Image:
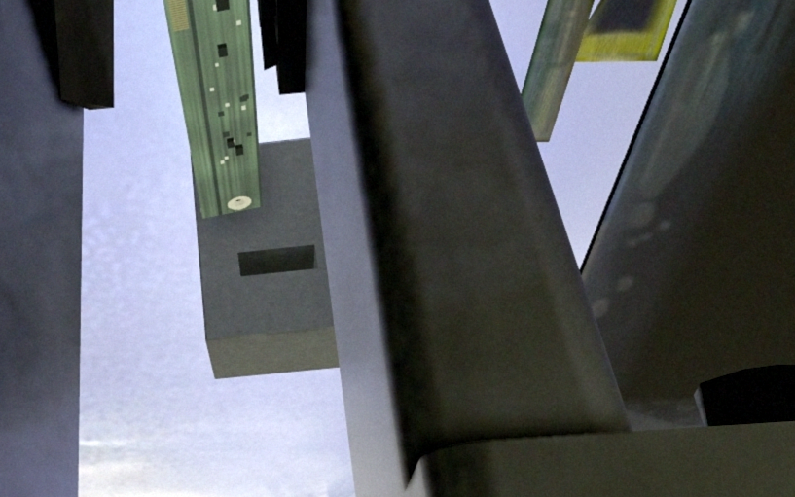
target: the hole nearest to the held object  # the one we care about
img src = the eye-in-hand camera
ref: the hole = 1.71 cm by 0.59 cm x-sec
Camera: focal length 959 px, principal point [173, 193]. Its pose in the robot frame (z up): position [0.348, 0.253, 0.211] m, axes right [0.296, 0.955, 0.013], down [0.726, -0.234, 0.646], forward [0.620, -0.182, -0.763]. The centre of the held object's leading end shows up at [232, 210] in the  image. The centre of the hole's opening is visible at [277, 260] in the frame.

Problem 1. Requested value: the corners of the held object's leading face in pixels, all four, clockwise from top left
[201, 214], [261, 202], [262, 206], [202, 218]
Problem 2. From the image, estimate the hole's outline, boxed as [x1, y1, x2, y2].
[237, 244, 318, 276]
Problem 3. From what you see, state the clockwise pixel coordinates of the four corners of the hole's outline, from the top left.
[237, 252], [314, 244], [318, 268], [239, 276]
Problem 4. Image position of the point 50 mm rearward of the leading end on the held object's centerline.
[213, 55]
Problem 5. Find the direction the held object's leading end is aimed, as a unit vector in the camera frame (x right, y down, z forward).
[0.11, 0.49, 0.86]
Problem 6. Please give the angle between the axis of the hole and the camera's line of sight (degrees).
26 degrees
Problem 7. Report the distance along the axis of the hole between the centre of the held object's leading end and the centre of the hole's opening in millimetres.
23.6 mm
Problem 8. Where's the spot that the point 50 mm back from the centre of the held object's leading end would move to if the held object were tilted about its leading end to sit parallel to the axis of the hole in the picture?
[211, 54]
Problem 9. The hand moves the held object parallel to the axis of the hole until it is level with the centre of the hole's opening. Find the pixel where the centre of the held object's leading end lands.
[238, 261]
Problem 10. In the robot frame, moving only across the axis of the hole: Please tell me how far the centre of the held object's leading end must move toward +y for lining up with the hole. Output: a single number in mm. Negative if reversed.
8.3
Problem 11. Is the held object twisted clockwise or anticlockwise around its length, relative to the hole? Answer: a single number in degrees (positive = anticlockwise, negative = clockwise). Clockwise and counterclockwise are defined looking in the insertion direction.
6
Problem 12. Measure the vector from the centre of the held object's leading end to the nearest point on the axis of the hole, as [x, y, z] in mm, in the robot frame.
[1.6, 8.3, 0.6]
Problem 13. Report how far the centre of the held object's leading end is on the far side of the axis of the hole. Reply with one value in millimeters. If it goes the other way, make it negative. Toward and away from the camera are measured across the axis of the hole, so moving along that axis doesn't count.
0.4
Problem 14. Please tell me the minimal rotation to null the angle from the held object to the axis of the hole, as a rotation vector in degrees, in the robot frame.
[0, 0, 0]
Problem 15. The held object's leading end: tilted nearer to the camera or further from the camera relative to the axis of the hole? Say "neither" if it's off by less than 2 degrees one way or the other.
neither
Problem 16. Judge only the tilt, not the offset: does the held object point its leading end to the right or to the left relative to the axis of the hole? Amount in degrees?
0 degrees
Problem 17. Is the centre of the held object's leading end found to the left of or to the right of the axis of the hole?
Left
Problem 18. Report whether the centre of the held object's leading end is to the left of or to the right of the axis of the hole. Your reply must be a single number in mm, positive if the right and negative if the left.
-8.4
